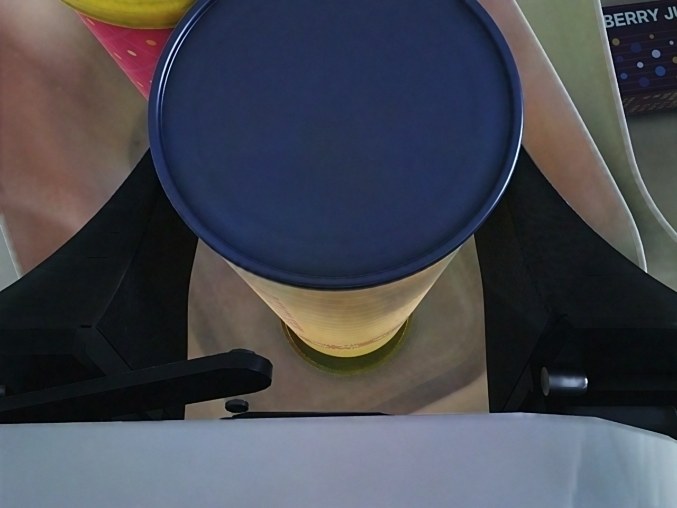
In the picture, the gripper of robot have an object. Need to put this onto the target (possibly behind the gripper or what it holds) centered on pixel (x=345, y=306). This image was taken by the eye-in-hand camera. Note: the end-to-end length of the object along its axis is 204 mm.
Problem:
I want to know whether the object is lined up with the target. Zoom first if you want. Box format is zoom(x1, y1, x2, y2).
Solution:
zoom(110, 70, 520, 480)
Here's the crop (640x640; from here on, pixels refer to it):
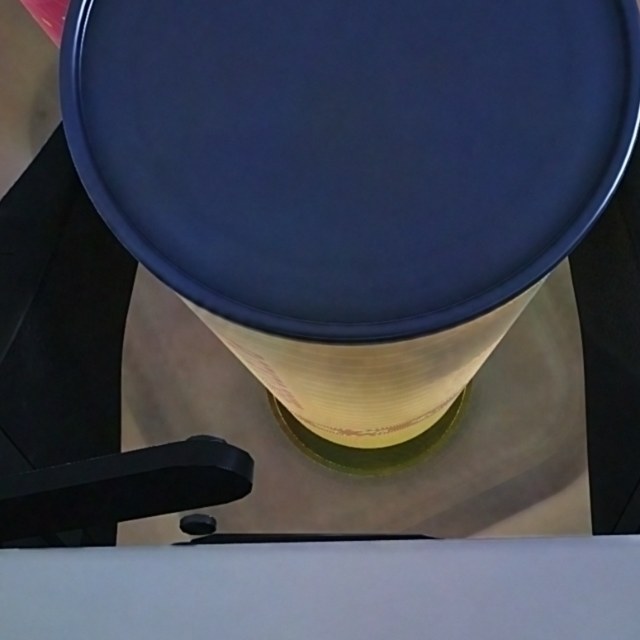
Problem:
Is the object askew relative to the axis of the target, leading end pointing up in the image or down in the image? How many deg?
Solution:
3 degrees down
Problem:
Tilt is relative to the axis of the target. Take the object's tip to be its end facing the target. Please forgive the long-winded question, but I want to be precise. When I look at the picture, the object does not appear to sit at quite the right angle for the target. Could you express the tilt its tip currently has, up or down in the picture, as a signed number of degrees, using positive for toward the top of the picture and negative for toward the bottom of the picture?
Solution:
-3°
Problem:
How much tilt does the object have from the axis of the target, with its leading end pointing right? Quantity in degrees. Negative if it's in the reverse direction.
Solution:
-1
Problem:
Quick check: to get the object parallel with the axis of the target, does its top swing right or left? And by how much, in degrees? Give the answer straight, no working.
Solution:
1 degree left
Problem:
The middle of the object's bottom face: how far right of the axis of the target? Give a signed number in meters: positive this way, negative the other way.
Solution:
0.000
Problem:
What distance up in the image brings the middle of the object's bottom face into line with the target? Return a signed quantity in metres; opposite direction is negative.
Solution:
-0.007
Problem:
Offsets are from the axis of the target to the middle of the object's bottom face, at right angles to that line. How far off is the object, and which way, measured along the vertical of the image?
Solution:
7 mm toward the top
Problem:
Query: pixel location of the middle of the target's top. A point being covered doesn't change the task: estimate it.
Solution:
(368, 369)
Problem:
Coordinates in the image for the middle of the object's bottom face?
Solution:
(368, 346)
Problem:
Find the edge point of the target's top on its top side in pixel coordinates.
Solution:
(368, 266)
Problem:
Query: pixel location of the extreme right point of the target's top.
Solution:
(473, 369)
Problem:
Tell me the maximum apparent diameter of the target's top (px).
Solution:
210
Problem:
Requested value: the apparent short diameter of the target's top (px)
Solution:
204
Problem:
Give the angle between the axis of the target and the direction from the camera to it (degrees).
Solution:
6
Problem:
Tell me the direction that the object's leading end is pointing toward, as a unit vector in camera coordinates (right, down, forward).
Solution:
[0.02, 0.23, 0.97]
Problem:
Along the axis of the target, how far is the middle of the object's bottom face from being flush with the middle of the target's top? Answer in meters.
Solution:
Hard to tell when looking along the axis: roughly 0.000 to 0.021 m. A side view would help.
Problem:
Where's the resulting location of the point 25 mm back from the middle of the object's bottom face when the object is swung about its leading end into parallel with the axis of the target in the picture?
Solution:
(366, 336)
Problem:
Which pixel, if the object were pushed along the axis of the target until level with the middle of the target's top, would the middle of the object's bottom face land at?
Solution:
(368, 349)
